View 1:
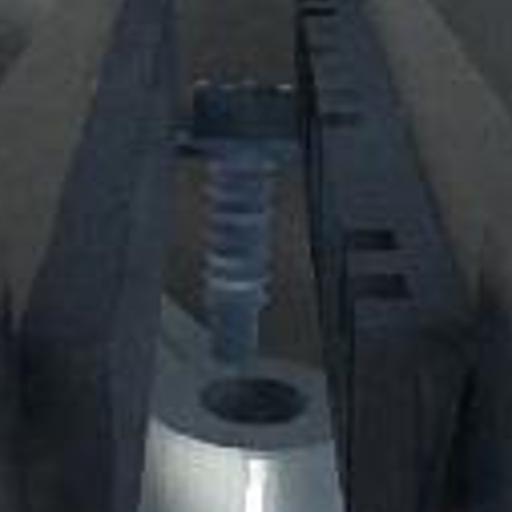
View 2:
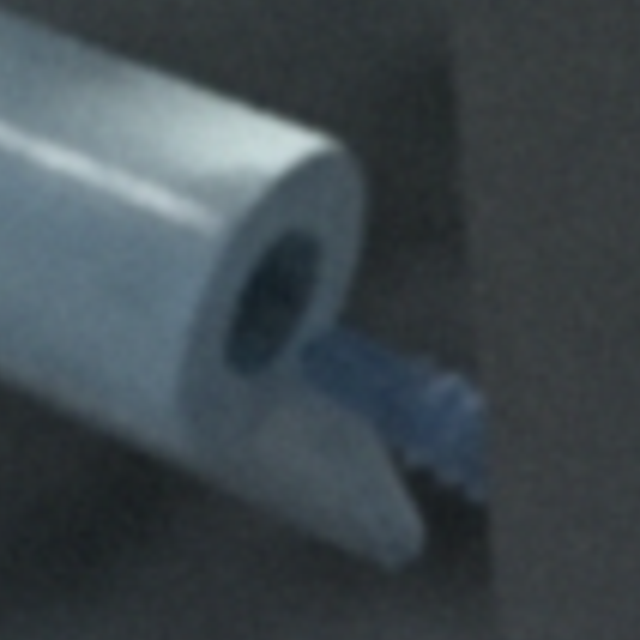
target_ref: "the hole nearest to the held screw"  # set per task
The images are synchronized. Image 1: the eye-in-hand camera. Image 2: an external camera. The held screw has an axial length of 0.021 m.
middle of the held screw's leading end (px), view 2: (293, 341)
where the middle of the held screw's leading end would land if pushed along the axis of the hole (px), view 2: (292, 341)
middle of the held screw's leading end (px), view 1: (230, 375)
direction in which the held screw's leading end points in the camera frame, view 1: [-0.06, 0.99, 0.13]
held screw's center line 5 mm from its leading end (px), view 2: (390, 394)
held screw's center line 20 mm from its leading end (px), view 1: (245, 96)
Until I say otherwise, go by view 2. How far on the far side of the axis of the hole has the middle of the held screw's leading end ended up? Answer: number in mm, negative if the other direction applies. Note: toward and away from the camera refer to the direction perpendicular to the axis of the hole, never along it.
3.9
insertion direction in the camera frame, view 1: [-0.08, 0.96, 0.28]
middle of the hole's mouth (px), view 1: (253, 400)
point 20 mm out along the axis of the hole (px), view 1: (274, 119)
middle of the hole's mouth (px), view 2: (273, 302)
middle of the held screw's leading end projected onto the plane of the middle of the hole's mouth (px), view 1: (230, 375)
